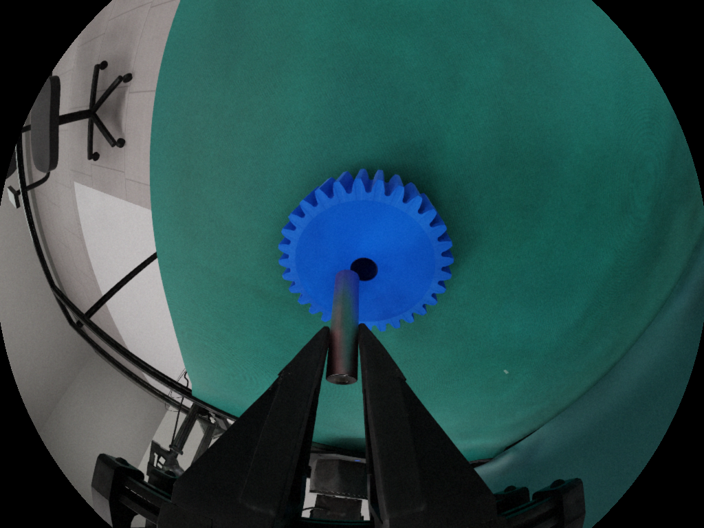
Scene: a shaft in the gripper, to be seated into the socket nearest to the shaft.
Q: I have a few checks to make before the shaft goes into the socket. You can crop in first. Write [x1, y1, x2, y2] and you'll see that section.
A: [300, 220, 440, 360]
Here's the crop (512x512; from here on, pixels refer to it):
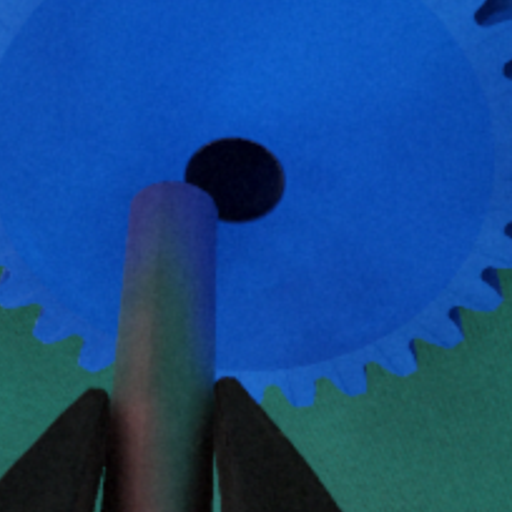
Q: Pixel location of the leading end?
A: (173, 209)
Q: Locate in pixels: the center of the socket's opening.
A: (234, 181)
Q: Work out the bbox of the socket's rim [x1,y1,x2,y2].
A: [187, 140, 282, 220]
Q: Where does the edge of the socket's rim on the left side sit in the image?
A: (187, 173)
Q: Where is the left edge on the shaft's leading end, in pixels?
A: (130, 205)
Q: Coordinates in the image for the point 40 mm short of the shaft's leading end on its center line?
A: (158, 473)
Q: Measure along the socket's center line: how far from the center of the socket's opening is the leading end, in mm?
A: 9.7 mm
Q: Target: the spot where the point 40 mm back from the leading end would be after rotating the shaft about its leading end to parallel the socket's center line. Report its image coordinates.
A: (123, 423)
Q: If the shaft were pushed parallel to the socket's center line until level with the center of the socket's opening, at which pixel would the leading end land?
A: (182, 173)
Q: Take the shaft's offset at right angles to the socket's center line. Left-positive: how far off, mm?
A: 7.8 mm
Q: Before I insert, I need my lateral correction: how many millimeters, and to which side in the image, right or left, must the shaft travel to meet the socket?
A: 7.8 mm, right
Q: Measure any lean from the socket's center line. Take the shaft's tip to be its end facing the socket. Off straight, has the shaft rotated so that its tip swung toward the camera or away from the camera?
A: Toward the camera
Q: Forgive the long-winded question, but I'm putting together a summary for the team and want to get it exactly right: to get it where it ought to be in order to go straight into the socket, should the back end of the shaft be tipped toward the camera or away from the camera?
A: Toward
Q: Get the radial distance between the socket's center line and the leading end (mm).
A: 7.8 mm
